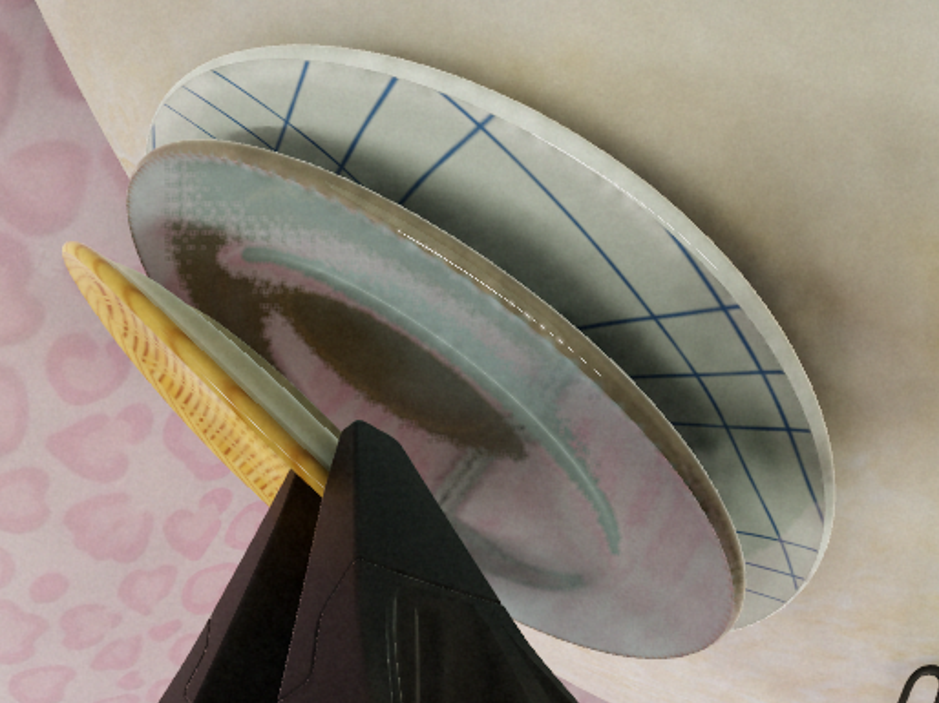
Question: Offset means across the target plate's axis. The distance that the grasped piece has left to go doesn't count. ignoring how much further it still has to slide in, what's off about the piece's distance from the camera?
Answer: it's too far
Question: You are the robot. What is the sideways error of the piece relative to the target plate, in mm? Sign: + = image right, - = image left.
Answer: -30.8 mm
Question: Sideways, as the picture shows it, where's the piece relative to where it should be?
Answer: Too far left
